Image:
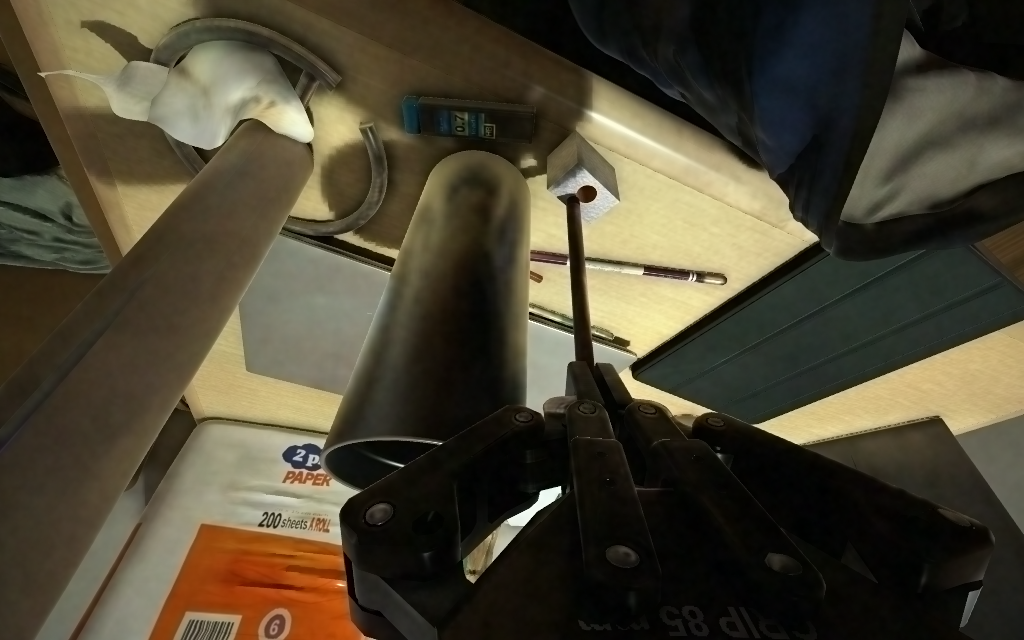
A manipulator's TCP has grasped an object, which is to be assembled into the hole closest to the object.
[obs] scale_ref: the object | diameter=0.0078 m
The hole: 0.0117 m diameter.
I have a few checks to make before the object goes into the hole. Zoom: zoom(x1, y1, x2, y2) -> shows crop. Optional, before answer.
zoom(540, 160, 640, 260)
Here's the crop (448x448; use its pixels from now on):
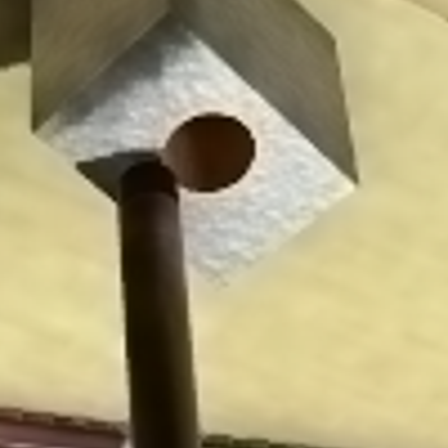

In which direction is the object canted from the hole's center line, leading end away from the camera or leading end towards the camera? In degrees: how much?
towards, 4°

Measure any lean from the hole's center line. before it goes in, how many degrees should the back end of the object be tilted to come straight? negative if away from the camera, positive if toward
+4°

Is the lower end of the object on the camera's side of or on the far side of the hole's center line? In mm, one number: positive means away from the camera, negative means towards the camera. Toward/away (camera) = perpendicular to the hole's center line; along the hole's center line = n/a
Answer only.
1.6
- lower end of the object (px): (146, 181)
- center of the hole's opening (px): (208, 153)
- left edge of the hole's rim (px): (162, 159)
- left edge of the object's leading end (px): (115, 185)
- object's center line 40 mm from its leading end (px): (163, 407)
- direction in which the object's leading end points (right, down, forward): [0.04, -0.82, 0.57]
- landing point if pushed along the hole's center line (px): (146, 172)
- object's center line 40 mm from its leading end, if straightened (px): (156, 388)
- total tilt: 5°
